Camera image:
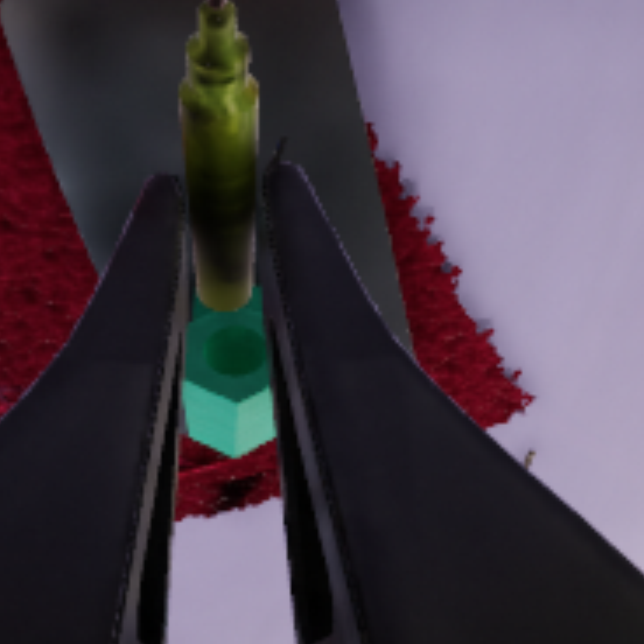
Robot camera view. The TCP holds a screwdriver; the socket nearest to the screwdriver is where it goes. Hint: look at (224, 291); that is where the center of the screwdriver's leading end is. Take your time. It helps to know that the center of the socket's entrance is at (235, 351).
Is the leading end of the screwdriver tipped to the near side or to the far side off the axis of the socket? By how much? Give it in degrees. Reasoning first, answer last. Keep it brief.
If it were straight, the screwdriver would be seen about 25° from end-on
It's seen about 29° from end-on
Its rear end leans 29 - 25 = 4° to the far side, so its leading end points to the near side
So: 4° to the near side
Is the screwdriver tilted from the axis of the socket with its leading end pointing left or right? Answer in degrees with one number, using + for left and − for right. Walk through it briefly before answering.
Leading end at (224, 291)
50 mm back along its center line: (218, 73)
If it were straight, that would be at (223, 94)
The difference has a component of 5.3 px left
At about 9.49 px/mm, that's 5.3 / 9.49 = 0.6 mm
Its rear end leans asin(0.6 / 50) = 1° that way, so its leading end points right
So: -1
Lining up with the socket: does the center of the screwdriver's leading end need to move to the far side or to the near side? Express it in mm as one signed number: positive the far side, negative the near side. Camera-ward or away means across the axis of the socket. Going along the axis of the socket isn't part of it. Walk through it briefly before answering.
Leading end at (224, 291), socket at (235, 351)
Gap along the axis ≈ 21.6 mm
Pushed straight in, it lands at (225, 340)
Its miss has a component of 10.4 px to the far side
Scale that way ≈ 4.96 px/mm
Offset = 10.4 / 4.96 = 2.1 mm
So: -2.1
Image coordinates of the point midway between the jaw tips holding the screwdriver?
(223, 196)
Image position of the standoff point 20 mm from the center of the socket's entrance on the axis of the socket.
(236, 307)
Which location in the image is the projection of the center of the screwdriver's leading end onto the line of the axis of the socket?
(236, 303)
